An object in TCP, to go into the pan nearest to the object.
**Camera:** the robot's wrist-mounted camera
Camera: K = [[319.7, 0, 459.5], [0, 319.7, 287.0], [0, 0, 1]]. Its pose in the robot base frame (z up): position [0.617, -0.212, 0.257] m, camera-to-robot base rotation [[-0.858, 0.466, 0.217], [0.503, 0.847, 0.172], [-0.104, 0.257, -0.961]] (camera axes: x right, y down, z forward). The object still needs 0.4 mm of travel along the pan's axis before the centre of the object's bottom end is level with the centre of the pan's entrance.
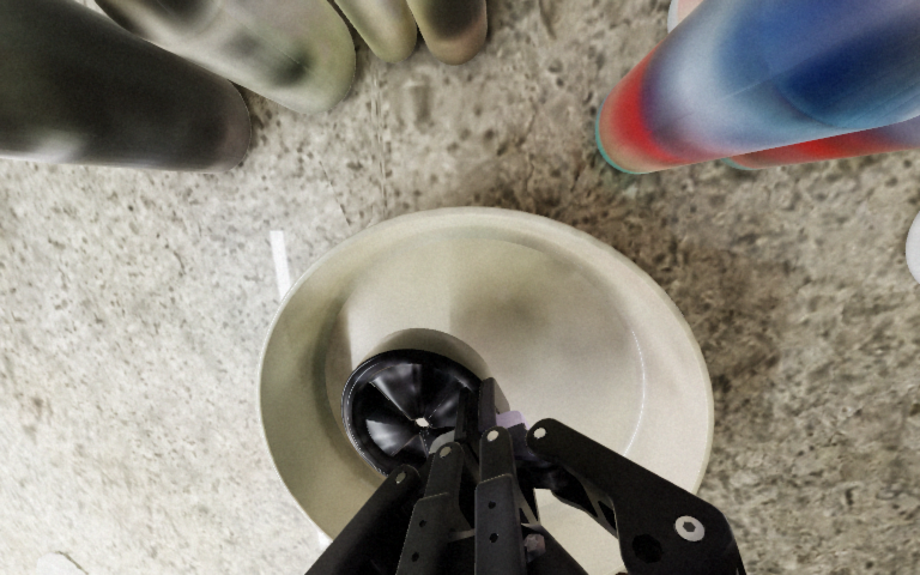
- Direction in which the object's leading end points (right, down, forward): [0.12, -0.28, 0.95]
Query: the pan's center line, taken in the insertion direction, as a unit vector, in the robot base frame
[0.00, 0.00, -1.00]
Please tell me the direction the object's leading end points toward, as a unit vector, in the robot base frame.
[-0.02, -0.01, -1.00]
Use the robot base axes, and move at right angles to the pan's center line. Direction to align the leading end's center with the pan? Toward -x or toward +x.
-x
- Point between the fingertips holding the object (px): (485,397)
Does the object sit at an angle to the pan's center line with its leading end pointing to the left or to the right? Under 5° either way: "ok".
ok
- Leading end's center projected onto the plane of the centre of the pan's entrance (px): (428,392)
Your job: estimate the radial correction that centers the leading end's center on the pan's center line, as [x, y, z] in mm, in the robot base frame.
[-4.9, 40.5, 0.0]
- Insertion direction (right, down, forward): [0.10, -0.26, 0.96]
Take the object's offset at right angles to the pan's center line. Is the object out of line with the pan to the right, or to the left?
left
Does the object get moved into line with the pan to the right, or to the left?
right
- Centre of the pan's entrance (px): (467,439)
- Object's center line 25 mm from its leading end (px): (418,419)
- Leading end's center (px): (428,392)
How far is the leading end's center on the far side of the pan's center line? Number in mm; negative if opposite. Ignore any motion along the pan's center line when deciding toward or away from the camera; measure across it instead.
-27
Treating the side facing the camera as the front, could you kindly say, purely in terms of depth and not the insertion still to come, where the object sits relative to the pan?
In front of it
